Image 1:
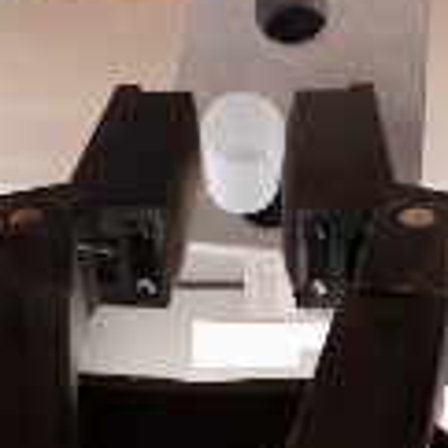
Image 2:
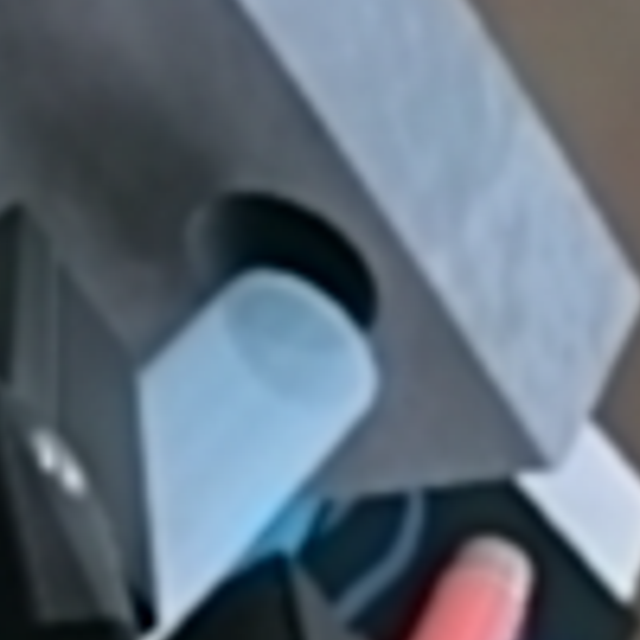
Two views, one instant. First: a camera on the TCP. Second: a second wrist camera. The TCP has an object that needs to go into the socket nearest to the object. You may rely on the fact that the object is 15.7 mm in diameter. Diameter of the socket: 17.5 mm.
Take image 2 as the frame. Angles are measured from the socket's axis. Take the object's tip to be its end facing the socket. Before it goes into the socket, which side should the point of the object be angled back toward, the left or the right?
It should be angled back toward the left.
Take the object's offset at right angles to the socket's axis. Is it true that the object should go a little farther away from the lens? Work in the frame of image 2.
No
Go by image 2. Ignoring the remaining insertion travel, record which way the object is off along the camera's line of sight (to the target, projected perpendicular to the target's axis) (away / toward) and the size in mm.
Away, 5 mm
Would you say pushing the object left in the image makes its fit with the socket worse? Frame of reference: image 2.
No
